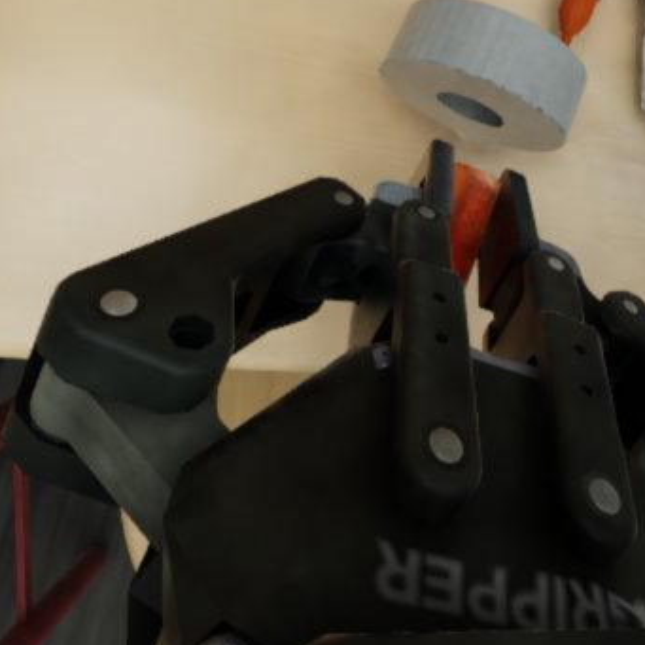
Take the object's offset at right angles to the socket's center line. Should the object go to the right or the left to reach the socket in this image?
The left
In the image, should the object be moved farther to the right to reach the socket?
No
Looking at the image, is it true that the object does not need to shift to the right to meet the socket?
Yes
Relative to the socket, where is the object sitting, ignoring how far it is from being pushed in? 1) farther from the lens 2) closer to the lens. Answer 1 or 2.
2
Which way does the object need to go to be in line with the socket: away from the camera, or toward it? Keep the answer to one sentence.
It needs to go away from the camera.
